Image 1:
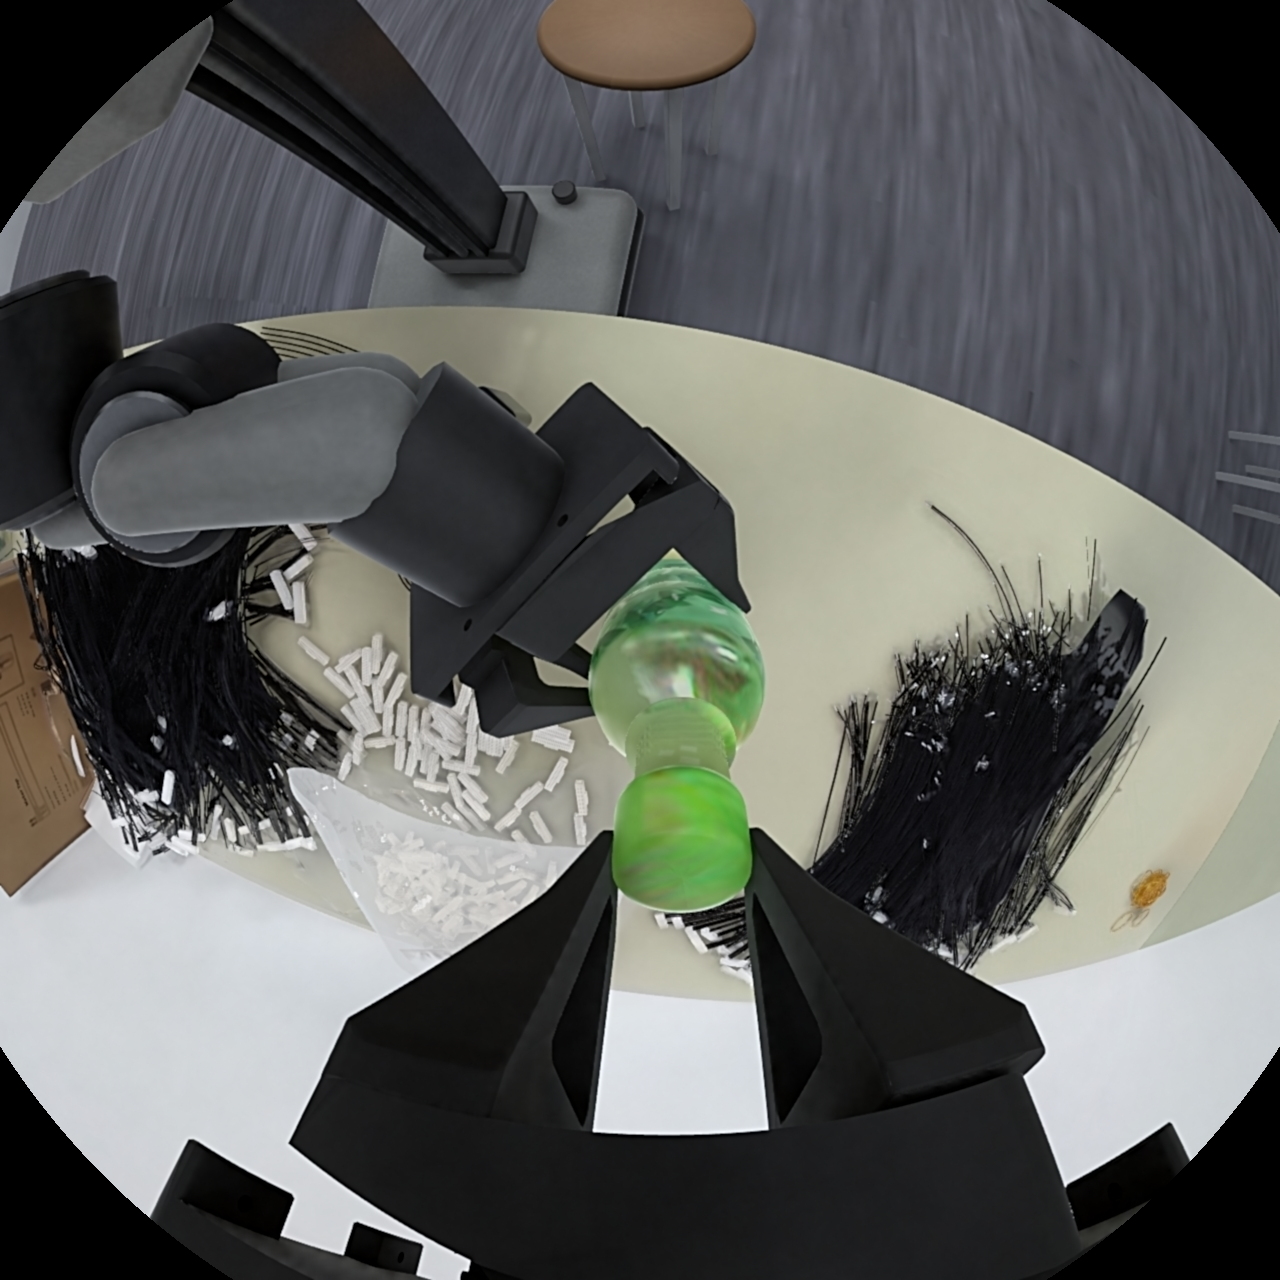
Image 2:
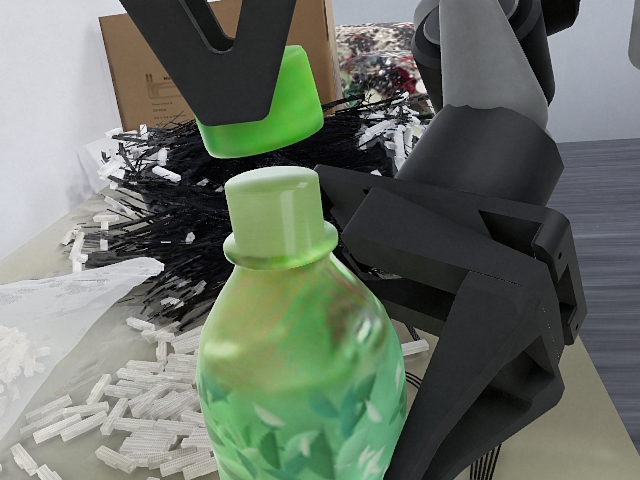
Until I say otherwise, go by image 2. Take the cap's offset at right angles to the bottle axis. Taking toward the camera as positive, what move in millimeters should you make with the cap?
0.6 mm
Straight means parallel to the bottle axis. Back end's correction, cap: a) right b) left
a
